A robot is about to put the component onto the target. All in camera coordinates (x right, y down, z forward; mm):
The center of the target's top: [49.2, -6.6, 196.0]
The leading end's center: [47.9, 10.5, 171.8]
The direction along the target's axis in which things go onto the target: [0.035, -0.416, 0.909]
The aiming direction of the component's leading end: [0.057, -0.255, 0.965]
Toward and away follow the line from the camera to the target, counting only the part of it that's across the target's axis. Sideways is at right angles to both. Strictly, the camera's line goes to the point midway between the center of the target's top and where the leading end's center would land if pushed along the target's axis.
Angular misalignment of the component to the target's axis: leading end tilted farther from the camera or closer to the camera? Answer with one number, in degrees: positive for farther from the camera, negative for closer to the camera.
9
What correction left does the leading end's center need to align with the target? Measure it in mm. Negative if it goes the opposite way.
-3
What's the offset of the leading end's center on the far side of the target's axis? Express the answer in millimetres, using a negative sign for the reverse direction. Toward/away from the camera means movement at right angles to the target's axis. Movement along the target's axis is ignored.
5
